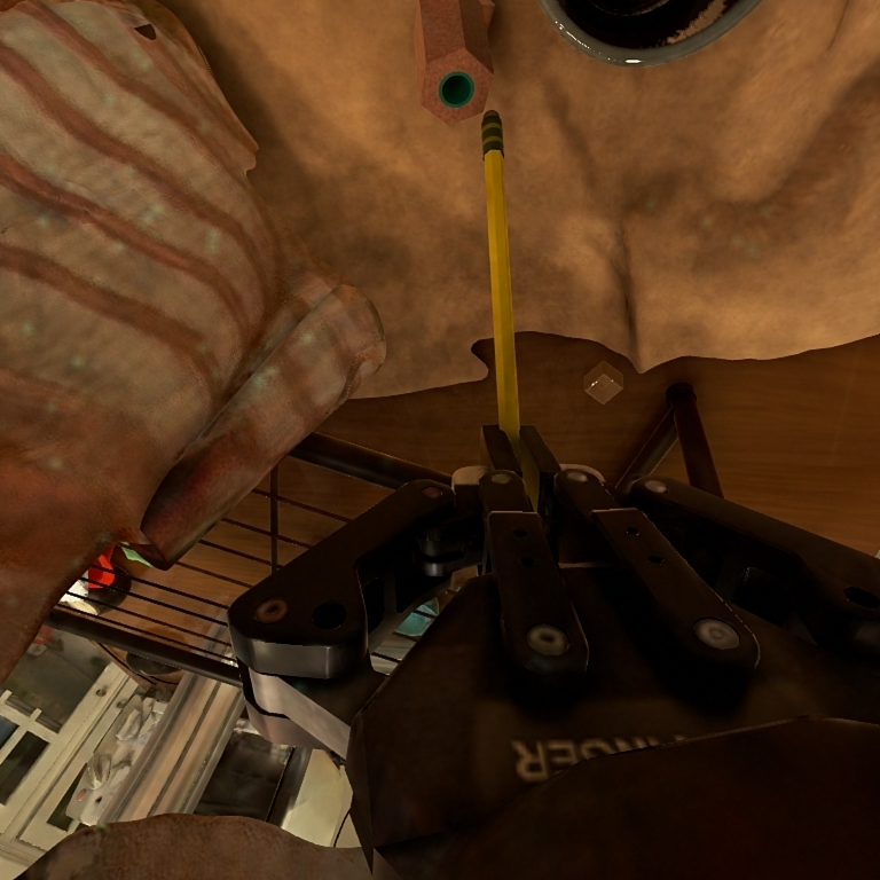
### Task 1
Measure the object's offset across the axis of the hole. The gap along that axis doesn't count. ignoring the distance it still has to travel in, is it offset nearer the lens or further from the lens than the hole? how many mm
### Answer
further from the lens, 12.4 mm
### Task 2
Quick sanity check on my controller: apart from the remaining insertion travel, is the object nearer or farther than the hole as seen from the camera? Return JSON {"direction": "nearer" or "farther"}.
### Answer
{"direction": "farther"}
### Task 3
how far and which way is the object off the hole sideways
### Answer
11.0 mm right
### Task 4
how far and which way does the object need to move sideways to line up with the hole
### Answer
11.0 mm left
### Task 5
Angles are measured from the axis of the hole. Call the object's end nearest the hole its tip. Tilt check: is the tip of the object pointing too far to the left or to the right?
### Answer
right
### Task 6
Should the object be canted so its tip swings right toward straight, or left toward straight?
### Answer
Left
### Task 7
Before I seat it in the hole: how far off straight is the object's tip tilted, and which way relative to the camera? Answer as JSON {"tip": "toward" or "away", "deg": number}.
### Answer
{"tip": "toward", "deg": 9}
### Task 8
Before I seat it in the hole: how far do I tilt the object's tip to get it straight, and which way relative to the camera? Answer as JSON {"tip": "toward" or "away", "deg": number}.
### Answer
{"tip": "away", "deg": 9}
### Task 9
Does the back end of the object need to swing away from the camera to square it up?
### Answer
No
